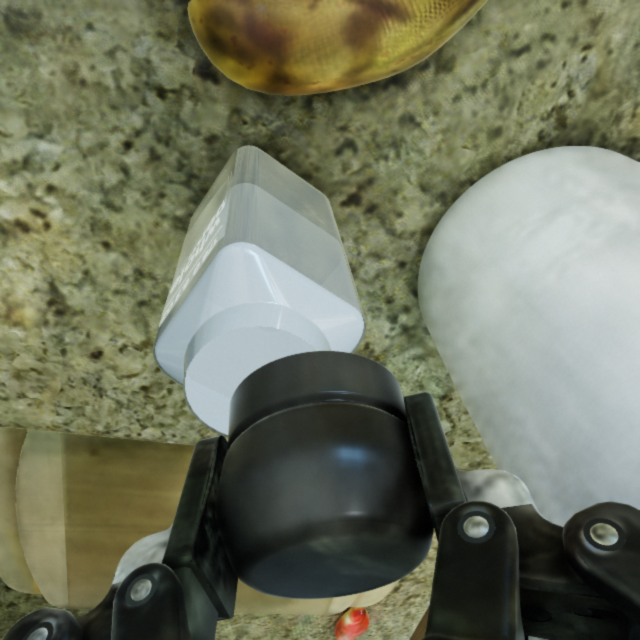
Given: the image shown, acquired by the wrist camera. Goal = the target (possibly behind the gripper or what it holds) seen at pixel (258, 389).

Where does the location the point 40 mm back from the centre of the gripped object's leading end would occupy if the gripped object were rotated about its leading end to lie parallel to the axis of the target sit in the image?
(333, 531)

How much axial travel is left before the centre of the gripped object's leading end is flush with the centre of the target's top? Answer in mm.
6.9 mm

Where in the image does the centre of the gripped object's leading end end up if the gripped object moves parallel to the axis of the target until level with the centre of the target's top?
(314, 389)

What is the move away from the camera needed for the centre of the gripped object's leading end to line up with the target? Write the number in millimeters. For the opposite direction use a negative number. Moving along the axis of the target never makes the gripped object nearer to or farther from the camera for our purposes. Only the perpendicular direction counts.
-1.7

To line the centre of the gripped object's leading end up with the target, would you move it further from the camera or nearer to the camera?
nearer

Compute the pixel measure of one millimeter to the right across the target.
3.6

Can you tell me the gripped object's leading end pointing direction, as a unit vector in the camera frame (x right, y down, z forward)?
[-0.10, -0.72, 0.69]

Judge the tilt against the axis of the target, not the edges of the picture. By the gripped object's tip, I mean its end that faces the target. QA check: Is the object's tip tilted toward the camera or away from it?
The tip is tilted 14° toward the camera.

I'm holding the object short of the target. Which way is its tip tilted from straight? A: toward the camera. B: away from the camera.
A

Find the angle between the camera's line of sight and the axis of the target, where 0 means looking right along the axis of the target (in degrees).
39°

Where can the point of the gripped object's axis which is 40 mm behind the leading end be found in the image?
(333, 554)

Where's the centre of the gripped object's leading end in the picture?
(316, 405)

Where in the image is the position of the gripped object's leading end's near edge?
(316, 349)

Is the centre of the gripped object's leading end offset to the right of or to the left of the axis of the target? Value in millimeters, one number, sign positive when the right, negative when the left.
+15.6
